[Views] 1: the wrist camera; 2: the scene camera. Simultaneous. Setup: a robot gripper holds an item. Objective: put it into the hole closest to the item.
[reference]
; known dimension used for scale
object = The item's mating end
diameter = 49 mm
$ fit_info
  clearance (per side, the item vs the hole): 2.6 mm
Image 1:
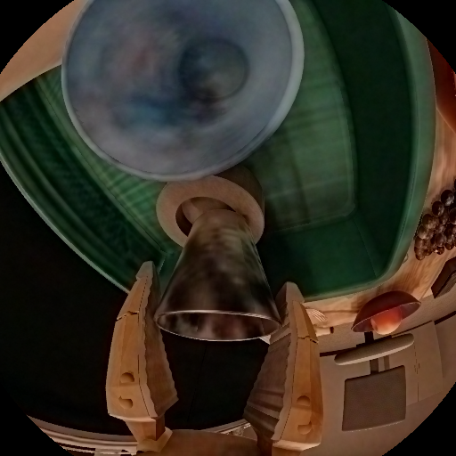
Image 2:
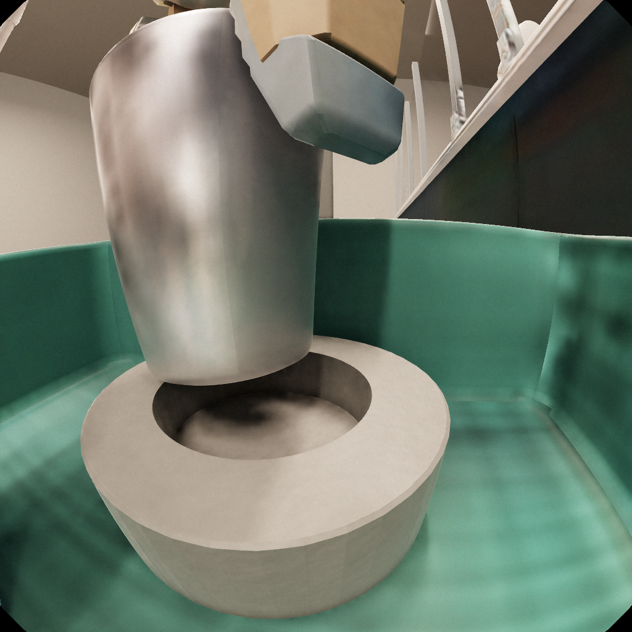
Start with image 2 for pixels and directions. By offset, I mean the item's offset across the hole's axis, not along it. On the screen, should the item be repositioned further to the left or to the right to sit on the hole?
It should be repositioned further to the right.
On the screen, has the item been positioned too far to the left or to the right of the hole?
It has been positioned too far to the left.
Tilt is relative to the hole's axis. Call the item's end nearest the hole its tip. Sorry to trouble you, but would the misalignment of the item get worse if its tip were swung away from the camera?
No
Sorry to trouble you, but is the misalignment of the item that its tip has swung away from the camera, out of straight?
No
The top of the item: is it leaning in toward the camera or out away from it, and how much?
Out away from the camera, 7 degrees
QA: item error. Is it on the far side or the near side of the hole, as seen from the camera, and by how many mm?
Far side, 10 mm
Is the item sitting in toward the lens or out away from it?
out
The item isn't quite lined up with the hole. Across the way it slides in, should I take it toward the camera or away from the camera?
toward
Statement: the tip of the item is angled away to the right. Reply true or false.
true
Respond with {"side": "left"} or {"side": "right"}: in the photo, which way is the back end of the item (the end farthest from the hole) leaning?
{"side": "left"}
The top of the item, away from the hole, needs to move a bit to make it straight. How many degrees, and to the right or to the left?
4° to the right
